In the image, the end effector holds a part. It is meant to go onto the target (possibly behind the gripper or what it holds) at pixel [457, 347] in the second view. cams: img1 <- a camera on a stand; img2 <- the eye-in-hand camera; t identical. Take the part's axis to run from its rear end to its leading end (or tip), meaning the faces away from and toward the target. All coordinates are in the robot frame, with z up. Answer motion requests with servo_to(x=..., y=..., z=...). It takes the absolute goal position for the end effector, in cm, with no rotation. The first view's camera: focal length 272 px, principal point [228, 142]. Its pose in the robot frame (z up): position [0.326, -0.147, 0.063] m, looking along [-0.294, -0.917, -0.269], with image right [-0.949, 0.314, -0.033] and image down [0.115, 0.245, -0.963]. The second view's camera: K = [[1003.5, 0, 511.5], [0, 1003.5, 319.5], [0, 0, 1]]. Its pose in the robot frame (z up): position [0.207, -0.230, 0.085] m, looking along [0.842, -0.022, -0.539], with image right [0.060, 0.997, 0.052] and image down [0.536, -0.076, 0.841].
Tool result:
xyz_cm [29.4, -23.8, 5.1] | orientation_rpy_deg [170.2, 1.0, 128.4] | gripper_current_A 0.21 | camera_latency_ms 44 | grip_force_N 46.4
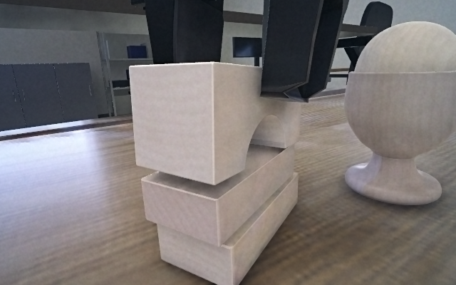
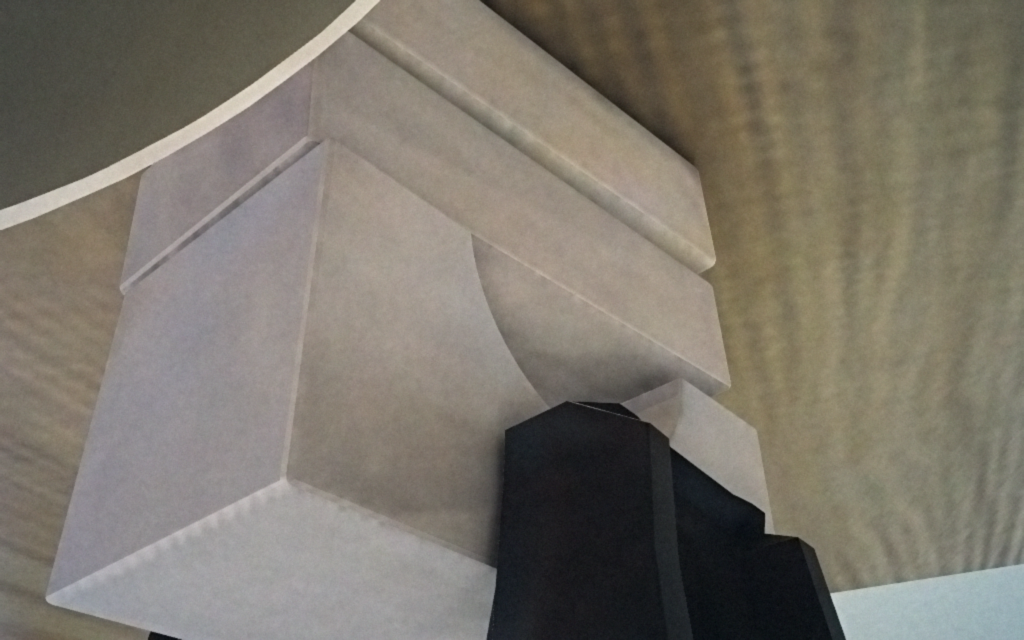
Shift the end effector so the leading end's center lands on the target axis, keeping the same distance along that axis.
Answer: servo_to(x=29.4, y=-24.0, z=5.1)
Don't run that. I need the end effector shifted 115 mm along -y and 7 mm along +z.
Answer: servo_to(x=29.4, y=-35.3, z=5.8)
